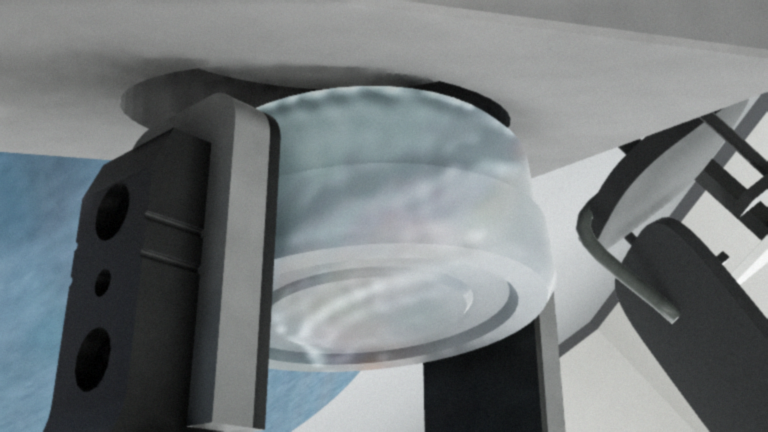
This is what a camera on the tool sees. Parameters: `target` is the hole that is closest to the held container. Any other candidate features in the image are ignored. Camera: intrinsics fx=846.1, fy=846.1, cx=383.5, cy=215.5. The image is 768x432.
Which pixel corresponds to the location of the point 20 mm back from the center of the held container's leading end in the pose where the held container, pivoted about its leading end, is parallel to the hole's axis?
(350, 314)

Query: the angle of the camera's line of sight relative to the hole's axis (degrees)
76°

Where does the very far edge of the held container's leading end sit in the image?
(354, 248)

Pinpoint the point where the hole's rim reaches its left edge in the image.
(124, 114)

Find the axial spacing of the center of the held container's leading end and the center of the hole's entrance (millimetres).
8.6 mm

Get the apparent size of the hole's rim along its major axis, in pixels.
390 px

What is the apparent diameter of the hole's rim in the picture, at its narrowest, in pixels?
94 px

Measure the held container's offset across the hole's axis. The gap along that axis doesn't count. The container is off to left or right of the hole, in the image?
Right

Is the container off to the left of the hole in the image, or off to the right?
It's off to the right.

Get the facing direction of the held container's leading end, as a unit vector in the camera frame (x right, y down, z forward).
[-0.08, -0.89, 0.44]

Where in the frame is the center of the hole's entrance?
(318, 122)

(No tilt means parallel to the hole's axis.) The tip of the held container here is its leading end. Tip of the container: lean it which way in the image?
Right

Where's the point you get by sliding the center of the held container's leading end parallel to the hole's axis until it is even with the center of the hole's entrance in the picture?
(356, 123)

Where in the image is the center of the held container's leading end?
(355, 179)

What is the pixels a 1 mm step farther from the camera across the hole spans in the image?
1.6

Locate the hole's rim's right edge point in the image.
(506, 130)

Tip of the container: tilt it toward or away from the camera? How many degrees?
Toward, 19°
